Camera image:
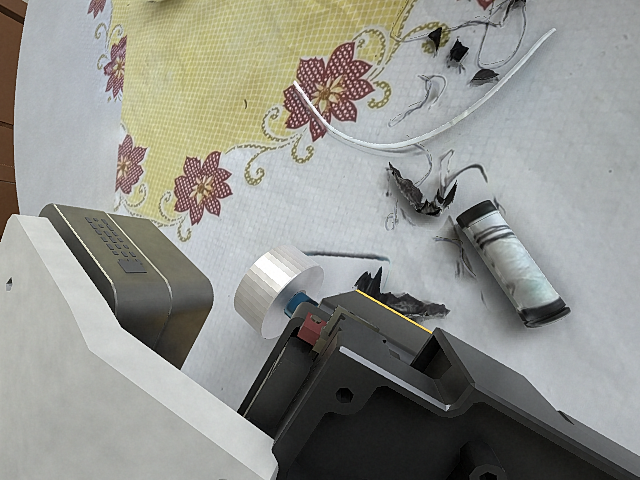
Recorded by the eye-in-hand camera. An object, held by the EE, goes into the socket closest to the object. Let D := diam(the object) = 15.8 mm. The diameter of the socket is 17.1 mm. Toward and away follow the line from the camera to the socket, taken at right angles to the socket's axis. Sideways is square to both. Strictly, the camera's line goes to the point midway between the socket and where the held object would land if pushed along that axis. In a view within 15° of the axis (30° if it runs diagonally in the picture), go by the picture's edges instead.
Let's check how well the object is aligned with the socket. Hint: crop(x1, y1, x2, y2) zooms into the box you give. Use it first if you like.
crop(240, 260, 340, 360)
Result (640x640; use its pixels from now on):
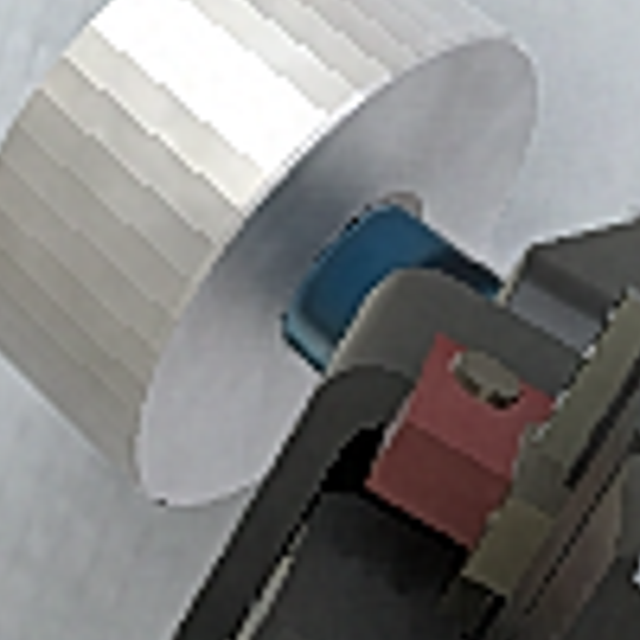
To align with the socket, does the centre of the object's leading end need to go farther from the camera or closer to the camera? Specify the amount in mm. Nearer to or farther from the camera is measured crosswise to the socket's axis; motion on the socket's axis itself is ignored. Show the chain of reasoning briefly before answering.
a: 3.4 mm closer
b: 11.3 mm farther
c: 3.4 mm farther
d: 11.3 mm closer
Leading end at [346, 275], socket at [353, 273]
Gap along the axis ≈ 0.9 mm
Pushed straight in, it lands at [339, 268]
Its miss has a component of 14.9 px closer to the camera
Scale that way ≈ 4.35 px/mm
Offset = 14.9 / 4.35 = 3.4 mm
Answer: c
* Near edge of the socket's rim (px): [324, 249]
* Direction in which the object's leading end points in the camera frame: [-0.74, -0.52, 0.43]
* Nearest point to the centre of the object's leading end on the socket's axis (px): [361, 280]
